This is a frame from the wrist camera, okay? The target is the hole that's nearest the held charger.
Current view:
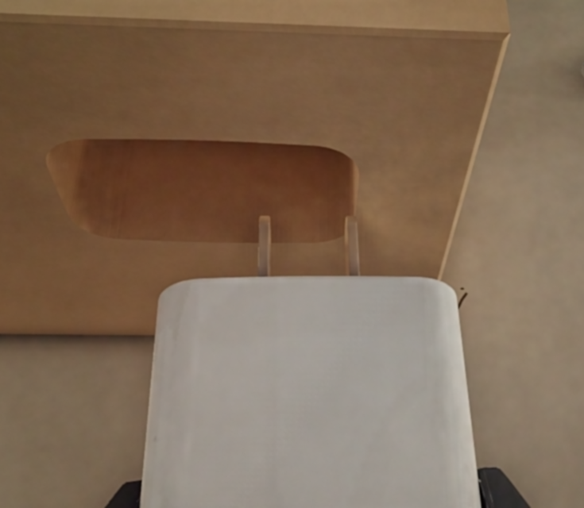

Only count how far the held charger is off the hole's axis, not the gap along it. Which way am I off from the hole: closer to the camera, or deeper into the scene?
Deeper into the scene.

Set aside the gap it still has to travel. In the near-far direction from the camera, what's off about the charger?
It's too far from the camera.

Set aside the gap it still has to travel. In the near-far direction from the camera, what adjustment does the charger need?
Move it nearer the camera.

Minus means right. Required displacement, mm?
14.5 mm

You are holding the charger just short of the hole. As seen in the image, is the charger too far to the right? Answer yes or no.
Yes

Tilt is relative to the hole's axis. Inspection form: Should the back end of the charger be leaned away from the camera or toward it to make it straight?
The back end should be leaned 2° away from the camera.

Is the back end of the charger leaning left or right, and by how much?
Right, 2°

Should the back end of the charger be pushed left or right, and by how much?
Left, 2°
